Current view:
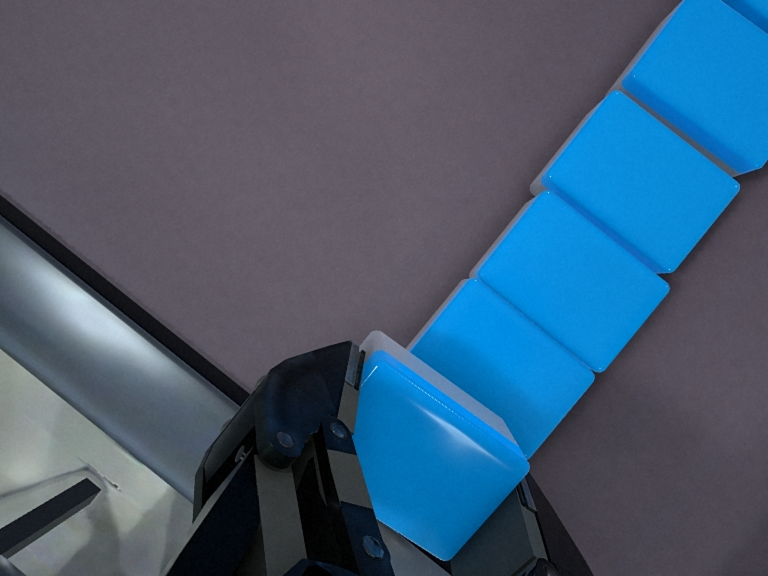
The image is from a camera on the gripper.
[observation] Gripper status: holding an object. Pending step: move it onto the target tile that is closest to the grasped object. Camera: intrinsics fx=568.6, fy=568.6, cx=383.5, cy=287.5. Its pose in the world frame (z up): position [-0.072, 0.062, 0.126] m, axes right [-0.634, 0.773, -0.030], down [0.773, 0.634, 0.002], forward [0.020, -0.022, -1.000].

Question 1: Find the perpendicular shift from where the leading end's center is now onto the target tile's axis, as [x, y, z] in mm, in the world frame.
[-30.1, 14.7, 0.0]
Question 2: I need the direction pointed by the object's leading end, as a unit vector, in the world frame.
[-0.12, -0.22, -0.97]
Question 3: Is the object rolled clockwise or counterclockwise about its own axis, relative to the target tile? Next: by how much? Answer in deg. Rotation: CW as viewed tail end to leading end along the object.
1.7° counterclockwise
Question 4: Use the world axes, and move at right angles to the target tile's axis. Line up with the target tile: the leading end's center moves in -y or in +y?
+y
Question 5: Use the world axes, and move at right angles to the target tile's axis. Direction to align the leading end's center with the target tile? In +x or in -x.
-x
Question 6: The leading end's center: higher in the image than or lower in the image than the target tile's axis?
Lower
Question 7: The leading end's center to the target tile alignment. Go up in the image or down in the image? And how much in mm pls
14 mm up
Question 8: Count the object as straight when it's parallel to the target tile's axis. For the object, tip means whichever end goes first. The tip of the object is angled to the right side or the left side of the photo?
It is angled to the left side.
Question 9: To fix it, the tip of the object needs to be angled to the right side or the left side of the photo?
It needs to be angled to the right side.
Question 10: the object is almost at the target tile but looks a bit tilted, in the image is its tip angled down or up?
its tip is angled up.
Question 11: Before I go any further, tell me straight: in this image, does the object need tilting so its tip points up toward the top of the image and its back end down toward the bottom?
No
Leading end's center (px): [405, 420]
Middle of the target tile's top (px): [500, 369]
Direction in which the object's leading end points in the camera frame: [-0.07, -0.23, 0.97]
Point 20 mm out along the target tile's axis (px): [512, 380]
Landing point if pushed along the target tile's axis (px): [404, 412]
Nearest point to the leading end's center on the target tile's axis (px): [506, 374]
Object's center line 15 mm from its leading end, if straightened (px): [405, 432]
